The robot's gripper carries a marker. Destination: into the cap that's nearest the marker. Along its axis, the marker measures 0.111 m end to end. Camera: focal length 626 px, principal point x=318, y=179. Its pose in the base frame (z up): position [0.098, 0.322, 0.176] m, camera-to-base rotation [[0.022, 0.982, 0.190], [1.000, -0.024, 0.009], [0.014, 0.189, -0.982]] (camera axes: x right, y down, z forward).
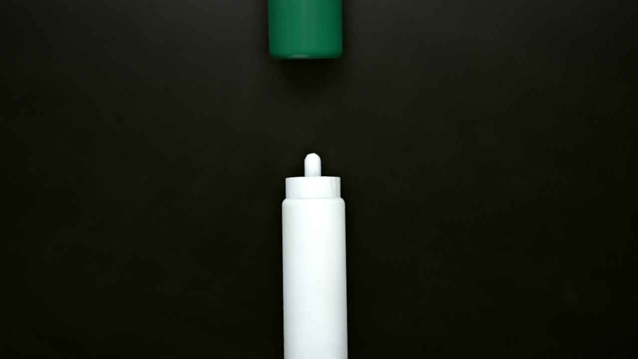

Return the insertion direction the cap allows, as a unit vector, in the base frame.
[-1.00, 0.00, 0.01]
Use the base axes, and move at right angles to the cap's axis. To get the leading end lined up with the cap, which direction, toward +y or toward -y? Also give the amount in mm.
-y, 1.1 mm
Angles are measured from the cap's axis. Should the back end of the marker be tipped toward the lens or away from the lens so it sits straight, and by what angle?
Away from the lens, 14°
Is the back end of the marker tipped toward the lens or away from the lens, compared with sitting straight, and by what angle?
Toward the lens, 14°
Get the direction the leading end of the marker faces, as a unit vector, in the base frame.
[-0.97, 0.01, -0.23]
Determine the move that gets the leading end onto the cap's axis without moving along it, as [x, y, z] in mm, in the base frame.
[0.0, -1.1, 2.1]
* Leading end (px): x=312, y=153
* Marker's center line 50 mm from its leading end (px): x=315, y=338
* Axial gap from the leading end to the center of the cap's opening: 25.4 mm
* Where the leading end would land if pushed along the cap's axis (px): x=310, y=58
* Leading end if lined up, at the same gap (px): x=308, y=154
